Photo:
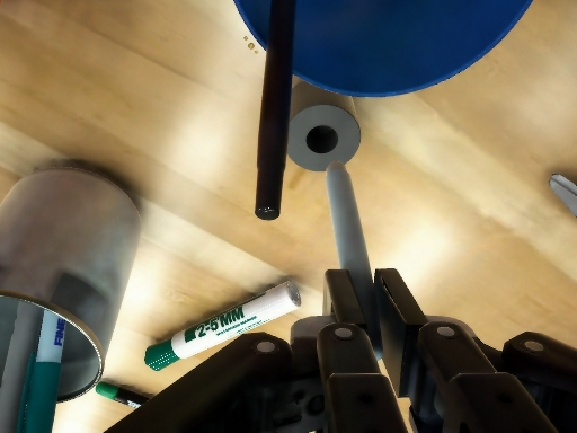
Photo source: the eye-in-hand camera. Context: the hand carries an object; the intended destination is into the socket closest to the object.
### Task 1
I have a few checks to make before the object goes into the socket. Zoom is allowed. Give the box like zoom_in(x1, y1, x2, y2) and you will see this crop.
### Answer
zoom_in(280, 90, 400, 210)
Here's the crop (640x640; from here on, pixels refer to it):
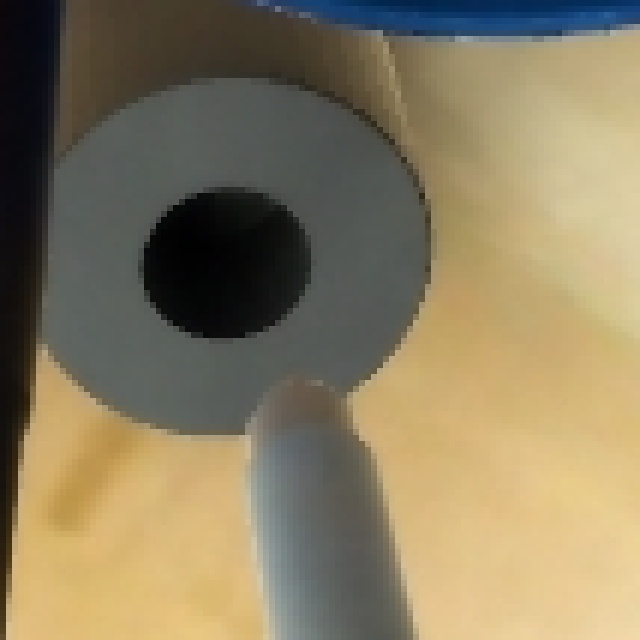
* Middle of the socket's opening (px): x=226, y=265
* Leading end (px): x=292, y=377
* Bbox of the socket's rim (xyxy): [140, 188, 311, 339]
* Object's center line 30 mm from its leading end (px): x=334, y=601
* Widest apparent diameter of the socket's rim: 172 px
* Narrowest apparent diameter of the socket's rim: 150 px
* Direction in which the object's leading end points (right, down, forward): [-0.03, -0.61, 0.79]
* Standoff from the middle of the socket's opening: 0.0157 m
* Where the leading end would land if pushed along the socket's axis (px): x=276, y=276
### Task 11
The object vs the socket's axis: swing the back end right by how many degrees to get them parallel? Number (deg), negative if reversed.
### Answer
-1
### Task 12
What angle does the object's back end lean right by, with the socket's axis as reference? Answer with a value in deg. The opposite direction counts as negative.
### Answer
1
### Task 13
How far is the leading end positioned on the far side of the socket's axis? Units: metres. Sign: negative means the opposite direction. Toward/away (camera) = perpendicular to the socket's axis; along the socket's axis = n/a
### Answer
0.0018
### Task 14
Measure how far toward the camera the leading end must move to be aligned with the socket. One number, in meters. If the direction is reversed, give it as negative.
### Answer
0.0018
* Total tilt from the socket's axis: 1°
